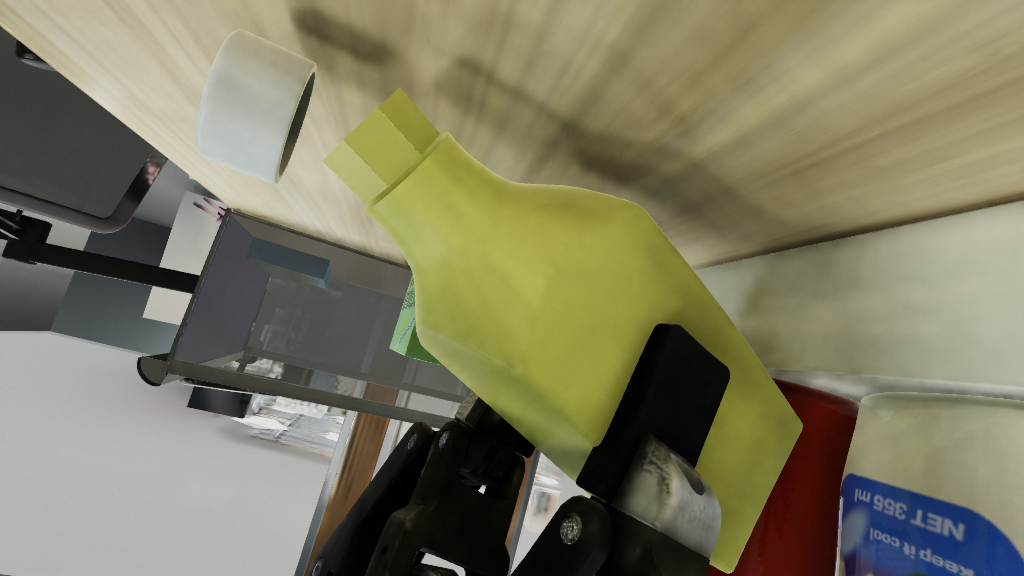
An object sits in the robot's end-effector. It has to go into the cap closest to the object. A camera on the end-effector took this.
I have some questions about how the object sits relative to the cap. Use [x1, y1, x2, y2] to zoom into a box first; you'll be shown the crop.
[140, 0, 620, 480]
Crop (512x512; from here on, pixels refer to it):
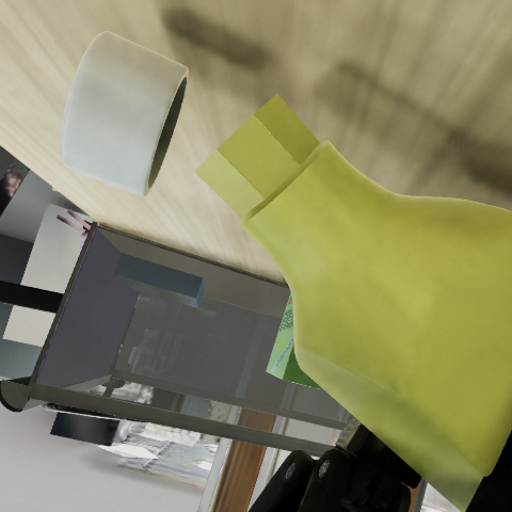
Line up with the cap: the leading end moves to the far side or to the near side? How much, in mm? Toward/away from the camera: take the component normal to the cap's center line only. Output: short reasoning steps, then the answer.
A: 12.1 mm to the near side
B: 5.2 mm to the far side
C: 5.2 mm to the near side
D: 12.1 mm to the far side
Leading end at (235, 132), cap at (166, 133)
Gap along the axis ≈ 11.9 mm
Pushed straight in, it lands at (168, 103)
Its miss has a component of 7.4 px to the near side
Scale that way ≈ 0.61 px/mm
Offset = 7.4 / 0.61 = 12.1 mm
Final answer: D
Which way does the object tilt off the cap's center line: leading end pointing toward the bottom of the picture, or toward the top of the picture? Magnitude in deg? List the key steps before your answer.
Leading end at (235, 132)
50 mm back along its center line: (406, 311)
If it were straight, that would be at (460, 228)
The difference has a component of 96.8 px toward the bottom of the picture
At about 4.54 px/mm, that's 96.8 / 4.54 = 21.3 mm
Its tail end leans asin(21.3 / 50) = 25° that way, so its leading end points toward the top of the picture
Final answer: Up, 25°
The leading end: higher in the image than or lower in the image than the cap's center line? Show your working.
Leading end at (235, 132), cap at (166, 133)
Gap along the axis ≈ 11.9 mm
Pushed straight in, it lands at (168, 103)
Its miss has a component of 28.5 px toward the top of the picture
Scale that way ≈ 5.42 px/mm
Offset = 28.5 / 5.42 = 5.3 mm
Final answer: Higher
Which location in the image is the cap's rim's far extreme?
(172, 134)
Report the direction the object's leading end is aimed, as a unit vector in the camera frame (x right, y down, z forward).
[-0.64, -0.67, -0.38]
